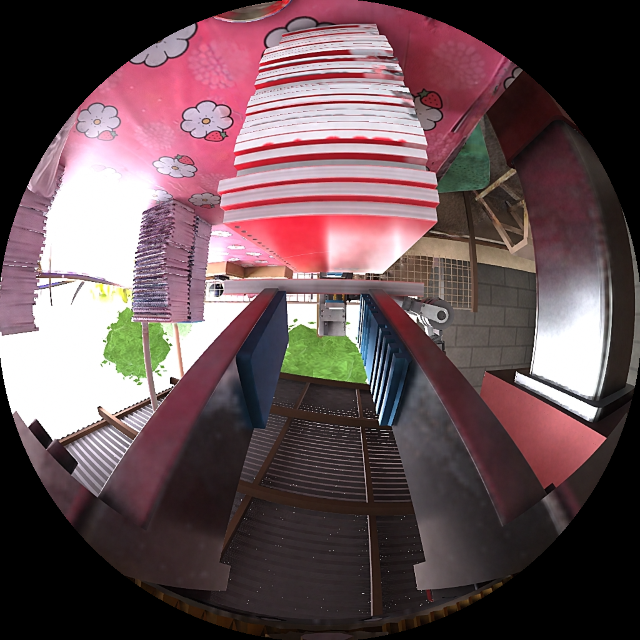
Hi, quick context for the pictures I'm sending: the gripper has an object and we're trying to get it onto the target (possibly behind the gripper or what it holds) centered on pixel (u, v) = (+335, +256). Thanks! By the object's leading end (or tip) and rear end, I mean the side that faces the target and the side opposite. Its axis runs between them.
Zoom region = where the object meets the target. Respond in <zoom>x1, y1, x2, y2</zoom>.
<zoom>90, 70, 450, 430</zoom>
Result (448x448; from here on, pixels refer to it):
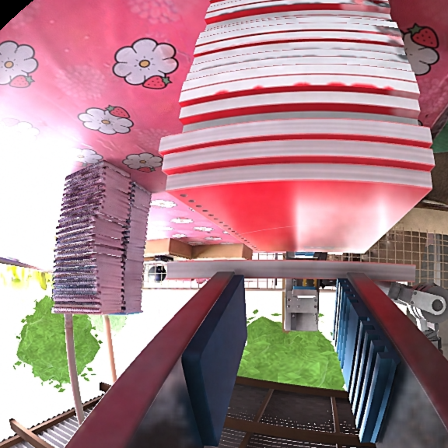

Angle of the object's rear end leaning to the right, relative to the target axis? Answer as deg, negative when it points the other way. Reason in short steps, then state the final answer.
Leading end at x=289, y=263
10 mm back along its center line: x=289, y=282
If it were straight, that would be at x=289, y=282
The difference has a component of 0.2 px to the right
At about 1.88 px/mm, that's 0.2 / 1.88 = 0.1 mm
Its rear end leans asin(0.1 / 10) = 1° that way, so its leading end points to the left
So: 1

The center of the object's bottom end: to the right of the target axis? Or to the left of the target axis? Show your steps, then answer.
Leading end at x=289, y=263, target at x=305, y=231
Gap along the axis ≈ 15.1 mm
Pushed straight on, it lands at x=290, y=235
Its miss has a component of 14.5 px to the left
Scale that way ≈ 1.93 px/mm
Offset = 14.5 / 1.93 = 7.5 mm
So: left

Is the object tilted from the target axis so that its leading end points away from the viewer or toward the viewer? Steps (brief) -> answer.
If it were straight, the object would be seen about 84° from end-on
It's seen about 89° from end-on
Its rear end leans 89 - 84 = 5° away from the viewer, so its leading end points toward the viewer
So: toward

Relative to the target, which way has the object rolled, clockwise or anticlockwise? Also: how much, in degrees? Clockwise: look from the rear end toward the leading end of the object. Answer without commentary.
7° clockwise

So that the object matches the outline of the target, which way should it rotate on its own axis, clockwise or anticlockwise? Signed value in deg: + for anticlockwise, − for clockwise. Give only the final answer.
7

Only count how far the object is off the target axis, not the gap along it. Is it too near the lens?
No

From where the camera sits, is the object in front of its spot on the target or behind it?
behind
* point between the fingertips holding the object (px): x=290, y=307
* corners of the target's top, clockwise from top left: x=163, y=191, x=434, y=189, x=364, y=253, x=255, y=251
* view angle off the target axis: 77°
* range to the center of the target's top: 14.0 cm
